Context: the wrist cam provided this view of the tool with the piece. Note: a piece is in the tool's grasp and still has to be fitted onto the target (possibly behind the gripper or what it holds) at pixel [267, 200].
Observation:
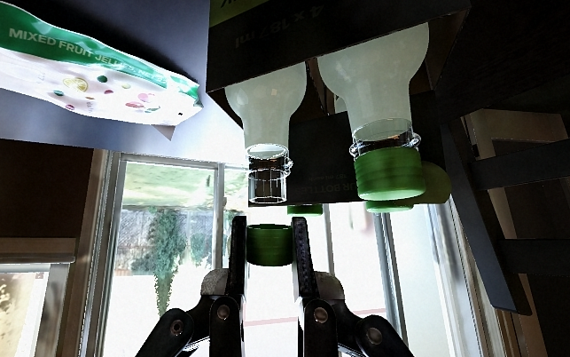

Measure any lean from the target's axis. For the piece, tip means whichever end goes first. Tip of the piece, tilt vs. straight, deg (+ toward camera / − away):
11.0°

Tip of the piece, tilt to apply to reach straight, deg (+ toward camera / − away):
-11.0°

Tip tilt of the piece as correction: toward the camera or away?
As correction, the tip should be tilted 11.0° away from the camera.
